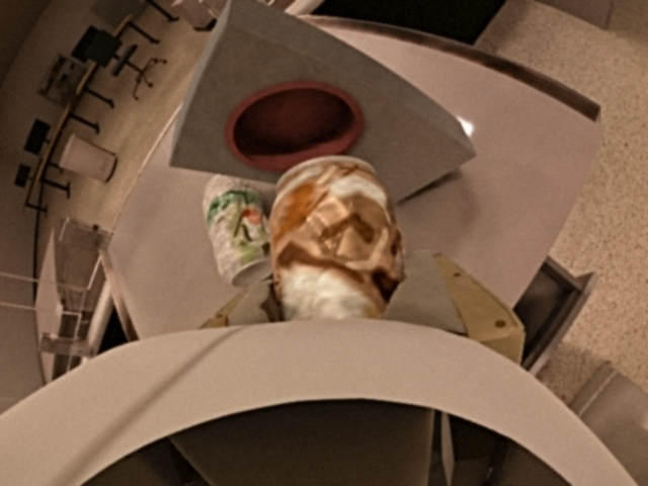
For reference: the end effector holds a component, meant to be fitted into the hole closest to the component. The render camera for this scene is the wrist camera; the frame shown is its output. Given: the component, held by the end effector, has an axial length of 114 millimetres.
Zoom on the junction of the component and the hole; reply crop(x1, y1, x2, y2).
crop(160, 30, 510, 380)
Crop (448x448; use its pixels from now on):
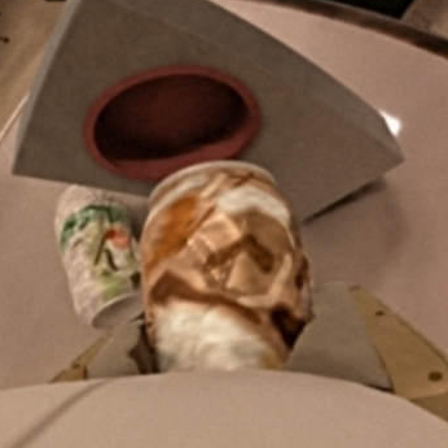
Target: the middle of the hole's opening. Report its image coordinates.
x=173, y=133
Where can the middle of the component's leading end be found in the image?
x=213, y=199
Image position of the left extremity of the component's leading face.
x=149, y=210
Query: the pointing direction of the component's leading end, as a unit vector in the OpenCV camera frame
[-0.15, -0.93, 0.33]
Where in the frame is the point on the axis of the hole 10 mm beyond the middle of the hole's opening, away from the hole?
x=175, y=152
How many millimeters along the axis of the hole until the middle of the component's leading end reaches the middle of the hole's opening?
23.4 mm
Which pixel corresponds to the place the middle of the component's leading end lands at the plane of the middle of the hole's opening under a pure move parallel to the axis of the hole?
x=204, y=155
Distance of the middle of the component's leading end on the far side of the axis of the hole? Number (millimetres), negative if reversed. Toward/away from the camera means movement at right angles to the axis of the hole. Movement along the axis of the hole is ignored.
18.9
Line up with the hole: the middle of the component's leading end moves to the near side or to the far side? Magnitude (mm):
Near side, 18.9 mm
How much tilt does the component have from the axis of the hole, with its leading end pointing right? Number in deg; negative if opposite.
0
